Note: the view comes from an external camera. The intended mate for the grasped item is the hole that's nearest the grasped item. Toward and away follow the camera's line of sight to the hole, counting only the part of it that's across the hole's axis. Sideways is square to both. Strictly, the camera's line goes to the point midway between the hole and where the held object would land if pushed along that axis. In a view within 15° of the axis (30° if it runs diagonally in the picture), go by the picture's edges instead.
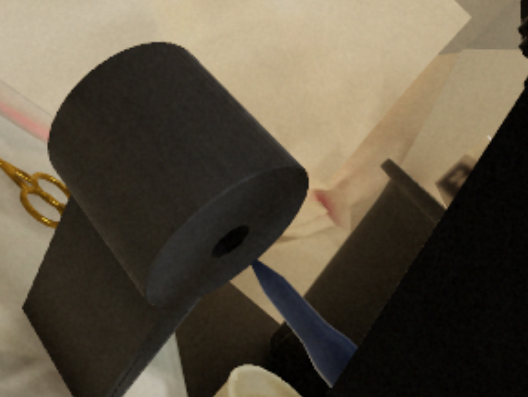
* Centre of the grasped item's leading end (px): (253, 261)
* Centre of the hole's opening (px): (230, 241)
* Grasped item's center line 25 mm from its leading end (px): (326, 346)
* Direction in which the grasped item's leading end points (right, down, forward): [-0.58, -0.71, 0.41]
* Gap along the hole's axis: 8 mm
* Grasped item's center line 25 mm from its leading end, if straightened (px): (325, 346)
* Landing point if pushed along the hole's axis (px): (233, 237)
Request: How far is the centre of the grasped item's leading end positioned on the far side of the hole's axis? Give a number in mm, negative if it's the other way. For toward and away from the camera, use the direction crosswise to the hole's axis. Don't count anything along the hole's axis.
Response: -1
